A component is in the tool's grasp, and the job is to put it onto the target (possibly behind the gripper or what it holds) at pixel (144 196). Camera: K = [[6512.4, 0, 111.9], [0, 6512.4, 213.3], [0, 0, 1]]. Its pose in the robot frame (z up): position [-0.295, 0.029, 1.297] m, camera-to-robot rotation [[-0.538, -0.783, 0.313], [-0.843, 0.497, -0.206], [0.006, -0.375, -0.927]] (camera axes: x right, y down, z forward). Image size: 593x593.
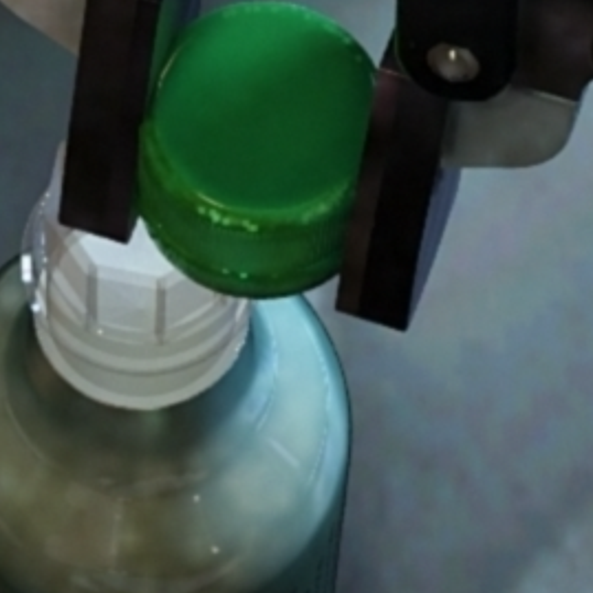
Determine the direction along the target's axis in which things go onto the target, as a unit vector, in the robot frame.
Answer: [0.00, 0.00, -1.00]
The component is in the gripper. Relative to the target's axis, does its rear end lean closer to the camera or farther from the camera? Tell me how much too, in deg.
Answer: 0 degrees
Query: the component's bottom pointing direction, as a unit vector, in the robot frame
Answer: [0.00, -0.01, -1.00]
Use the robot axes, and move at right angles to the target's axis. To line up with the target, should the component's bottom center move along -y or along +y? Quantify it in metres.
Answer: +y, 0.009 m
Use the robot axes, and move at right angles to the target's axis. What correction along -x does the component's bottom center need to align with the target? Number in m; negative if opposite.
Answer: -0.008
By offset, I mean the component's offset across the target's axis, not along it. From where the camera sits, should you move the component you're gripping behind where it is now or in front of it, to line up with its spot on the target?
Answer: Behind
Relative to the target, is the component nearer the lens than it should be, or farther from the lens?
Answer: Nearer
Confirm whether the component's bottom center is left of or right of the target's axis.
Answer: right
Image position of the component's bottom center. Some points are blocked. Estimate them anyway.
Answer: (259, 185)
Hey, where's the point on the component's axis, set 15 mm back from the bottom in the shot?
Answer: (263, 128)
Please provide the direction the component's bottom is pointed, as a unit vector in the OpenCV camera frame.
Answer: [0.00, 0.37, 0.93]
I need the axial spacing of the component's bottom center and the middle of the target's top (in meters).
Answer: 0.007 m
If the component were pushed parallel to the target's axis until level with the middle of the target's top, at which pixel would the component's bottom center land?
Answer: (257, 211)
